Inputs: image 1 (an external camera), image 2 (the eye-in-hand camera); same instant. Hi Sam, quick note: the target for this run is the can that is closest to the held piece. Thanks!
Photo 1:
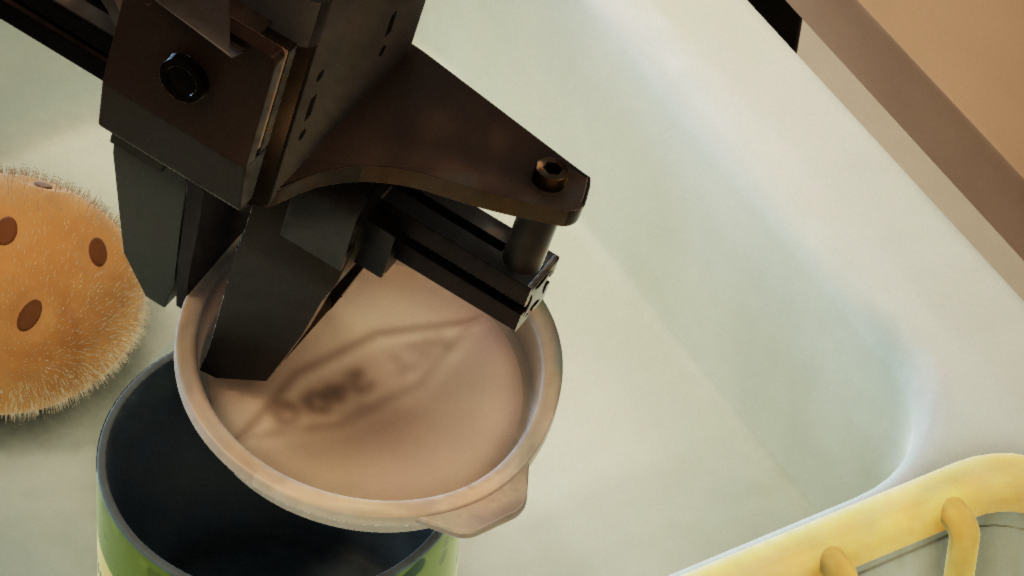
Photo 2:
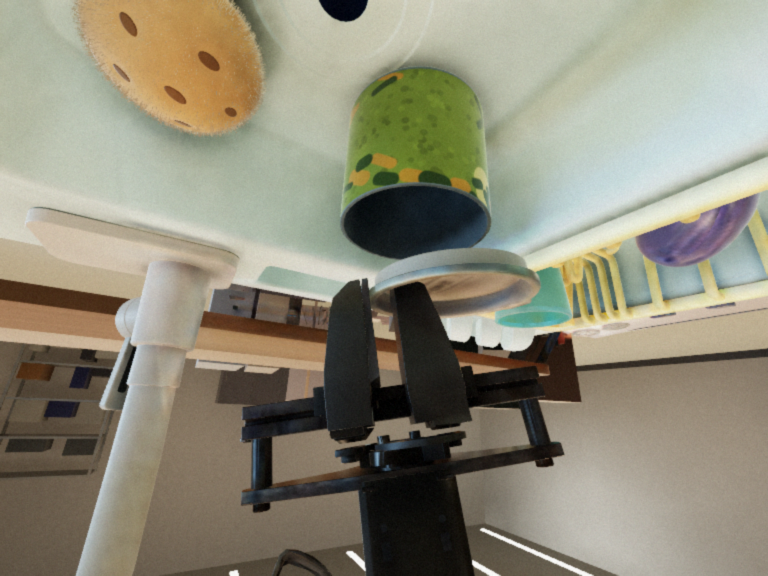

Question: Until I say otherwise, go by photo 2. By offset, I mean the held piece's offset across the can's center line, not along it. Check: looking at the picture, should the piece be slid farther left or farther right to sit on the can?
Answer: Farther left
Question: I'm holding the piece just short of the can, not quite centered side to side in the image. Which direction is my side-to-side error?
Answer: Rightward.
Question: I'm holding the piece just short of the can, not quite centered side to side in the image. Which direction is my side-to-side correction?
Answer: Leftward.
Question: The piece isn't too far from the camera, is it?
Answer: No, it isn't.
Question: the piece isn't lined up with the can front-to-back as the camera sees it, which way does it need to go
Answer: back, away from the camera
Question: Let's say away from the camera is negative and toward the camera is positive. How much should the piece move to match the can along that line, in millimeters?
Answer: -1.1 mm
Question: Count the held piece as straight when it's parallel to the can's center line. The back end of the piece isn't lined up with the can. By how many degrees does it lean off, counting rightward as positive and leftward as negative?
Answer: +4.6°
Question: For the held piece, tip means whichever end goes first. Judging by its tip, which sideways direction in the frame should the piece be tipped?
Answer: Right
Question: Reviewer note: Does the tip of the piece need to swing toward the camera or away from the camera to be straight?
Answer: The tip needs to swing 3.1° away from the camera.
